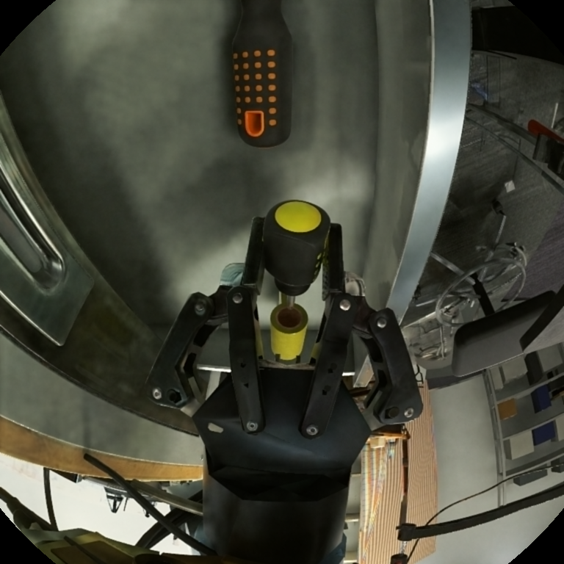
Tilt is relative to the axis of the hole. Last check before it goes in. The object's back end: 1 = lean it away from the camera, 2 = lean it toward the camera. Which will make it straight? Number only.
1
